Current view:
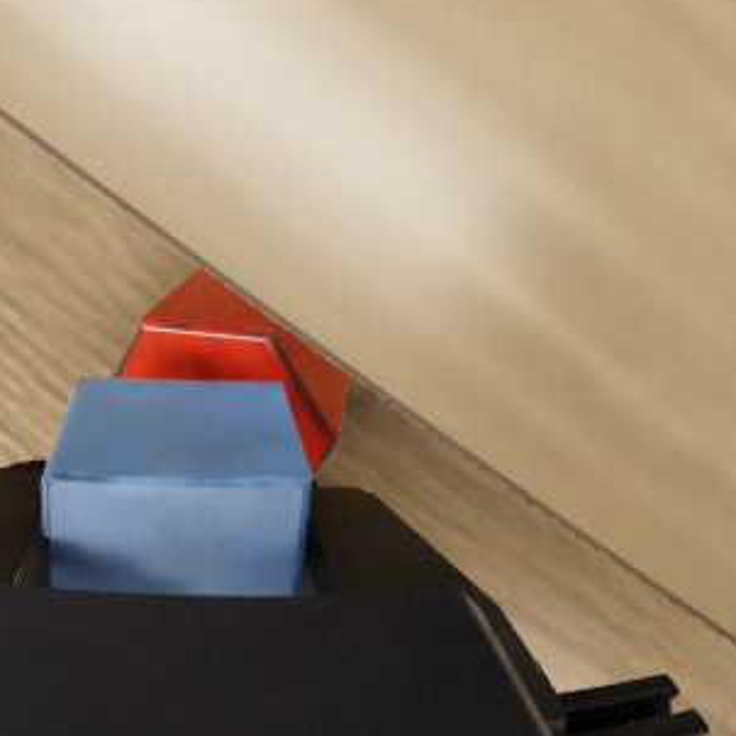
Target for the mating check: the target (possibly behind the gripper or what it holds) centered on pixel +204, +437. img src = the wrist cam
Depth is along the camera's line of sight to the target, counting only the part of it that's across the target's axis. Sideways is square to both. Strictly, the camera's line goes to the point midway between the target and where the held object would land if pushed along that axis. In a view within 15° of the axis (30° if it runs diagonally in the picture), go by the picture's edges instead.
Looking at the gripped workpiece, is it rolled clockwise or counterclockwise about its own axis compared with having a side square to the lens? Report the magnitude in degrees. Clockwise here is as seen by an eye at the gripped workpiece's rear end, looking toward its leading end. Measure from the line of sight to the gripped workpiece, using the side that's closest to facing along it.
clockwise, 1 degree
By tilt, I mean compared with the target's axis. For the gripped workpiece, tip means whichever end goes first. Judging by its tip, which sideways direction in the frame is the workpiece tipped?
Left
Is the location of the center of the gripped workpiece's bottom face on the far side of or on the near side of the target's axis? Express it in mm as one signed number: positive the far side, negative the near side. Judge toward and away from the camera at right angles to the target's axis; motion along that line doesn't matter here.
-2
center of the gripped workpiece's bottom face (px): (175, 476)
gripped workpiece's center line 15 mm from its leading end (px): (175, 530)
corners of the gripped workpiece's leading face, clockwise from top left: (74, 373), (282, 380), (267, 565), (78, 560)
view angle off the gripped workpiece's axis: 27 degrees
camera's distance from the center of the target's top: 13.3 cm
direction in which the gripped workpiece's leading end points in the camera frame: [-0.05, -0.15, 0.99]
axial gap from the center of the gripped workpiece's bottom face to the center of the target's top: 18 mm
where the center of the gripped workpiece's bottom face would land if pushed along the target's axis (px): (204, 427)
